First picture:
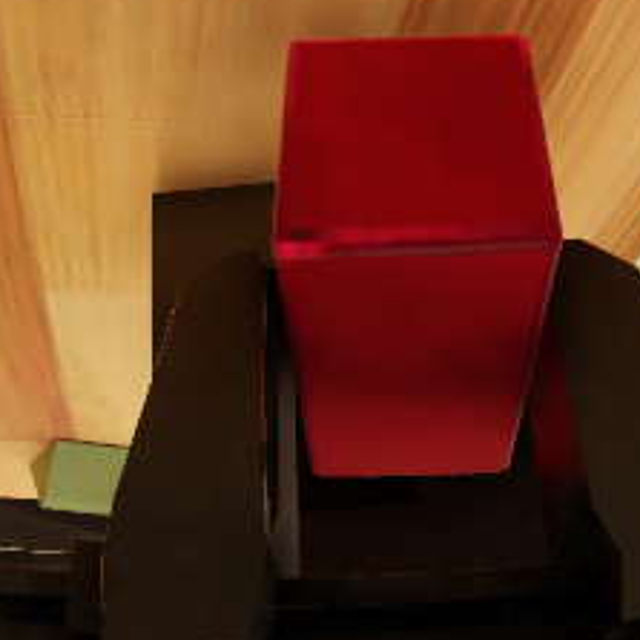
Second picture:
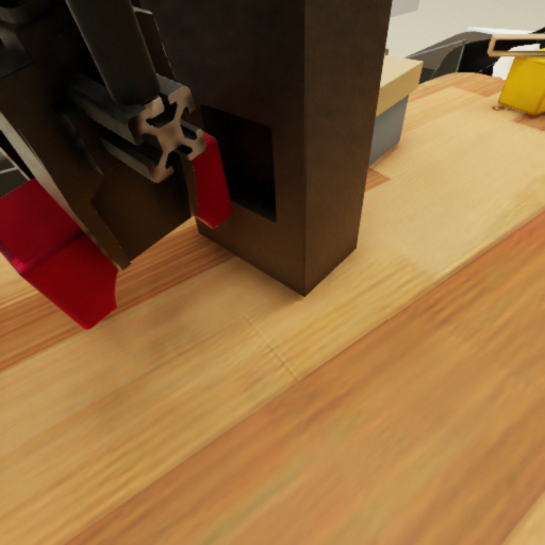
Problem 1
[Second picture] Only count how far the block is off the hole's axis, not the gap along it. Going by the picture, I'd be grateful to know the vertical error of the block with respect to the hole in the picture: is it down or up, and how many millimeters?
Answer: Up, 7.2 mm
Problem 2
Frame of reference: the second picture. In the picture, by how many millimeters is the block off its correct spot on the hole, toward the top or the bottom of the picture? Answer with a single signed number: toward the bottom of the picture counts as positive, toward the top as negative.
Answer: -7.2 mm
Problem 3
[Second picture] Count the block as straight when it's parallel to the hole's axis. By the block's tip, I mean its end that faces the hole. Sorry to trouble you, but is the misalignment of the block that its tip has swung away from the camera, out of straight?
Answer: No
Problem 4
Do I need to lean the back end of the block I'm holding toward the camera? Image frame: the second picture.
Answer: Yes.
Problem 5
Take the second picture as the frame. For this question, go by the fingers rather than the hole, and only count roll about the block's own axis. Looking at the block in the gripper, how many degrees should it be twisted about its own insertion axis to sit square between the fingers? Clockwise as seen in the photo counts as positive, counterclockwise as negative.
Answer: -1.9°
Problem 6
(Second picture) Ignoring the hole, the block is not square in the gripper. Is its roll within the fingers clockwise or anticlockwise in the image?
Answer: Clockwise
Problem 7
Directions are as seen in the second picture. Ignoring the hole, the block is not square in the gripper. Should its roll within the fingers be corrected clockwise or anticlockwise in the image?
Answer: Anticlockwise
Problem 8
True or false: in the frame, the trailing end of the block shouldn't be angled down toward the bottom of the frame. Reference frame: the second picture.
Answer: True
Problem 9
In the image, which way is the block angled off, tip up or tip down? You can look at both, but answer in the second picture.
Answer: Tip up
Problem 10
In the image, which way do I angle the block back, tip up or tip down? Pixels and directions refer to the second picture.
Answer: Tip down
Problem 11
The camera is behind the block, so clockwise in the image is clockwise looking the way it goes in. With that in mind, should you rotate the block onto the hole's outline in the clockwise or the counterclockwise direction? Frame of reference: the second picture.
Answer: Rotate it in the counterclockwise direction.
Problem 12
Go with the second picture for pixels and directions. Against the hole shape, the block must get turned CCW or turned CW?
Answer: CCW
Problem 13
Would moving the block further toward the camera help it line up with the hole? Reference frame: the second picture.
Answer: Yes
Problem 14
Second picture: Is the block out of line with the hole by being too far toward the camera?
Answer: No
